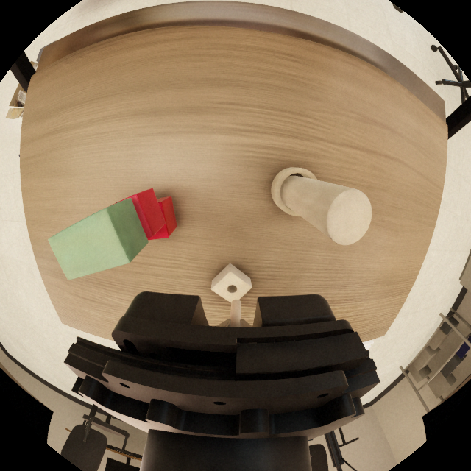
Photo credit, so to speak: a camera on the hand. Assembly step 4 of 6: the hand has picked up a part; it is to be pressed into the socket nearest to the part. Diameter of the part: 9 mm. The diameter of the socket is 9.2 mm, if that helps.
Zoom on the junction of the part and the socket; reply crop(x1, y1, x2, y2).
crop(180, 250, 280, 350)
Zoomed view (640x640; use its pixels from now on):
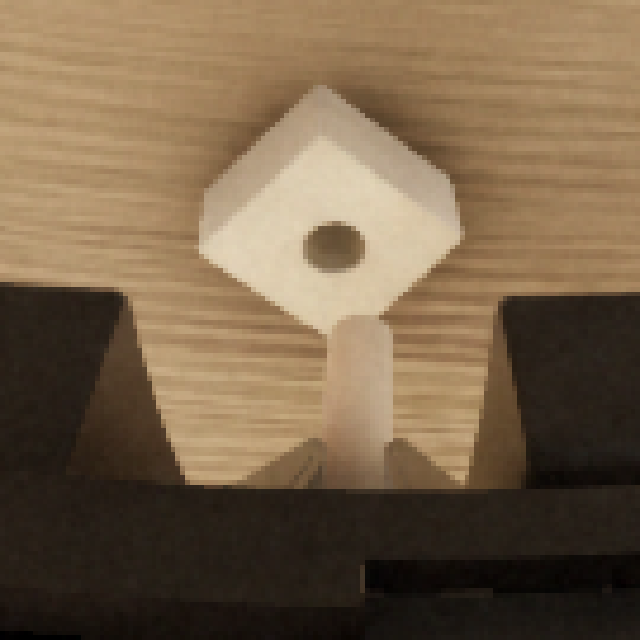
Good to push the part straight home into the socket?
Not yet. Tilt the part's rear end 4° to the right, pivoting on its leading end. Shift the part 2.9 mm to the left and 2.3 mm nearer to the camera. Then guide it straight in.
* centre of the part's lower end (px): (360,337)
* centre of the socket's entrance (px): (334,249)
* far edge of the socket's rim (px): (336,274)
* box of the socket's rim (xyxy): [303, 224, 366, 273]
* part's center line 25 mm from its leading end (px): (356,463)
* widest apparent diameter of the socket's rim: 62 px
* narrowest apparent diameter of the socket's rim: 49 px
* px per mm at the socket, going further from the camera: 5.2
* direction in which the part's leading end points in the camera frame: [0.02, -0.36, 0.93]
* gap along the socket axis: 18.4 mm
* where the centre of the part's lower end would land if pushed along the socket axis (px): (354,260)
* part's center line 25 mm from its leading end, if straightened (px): (370,462)
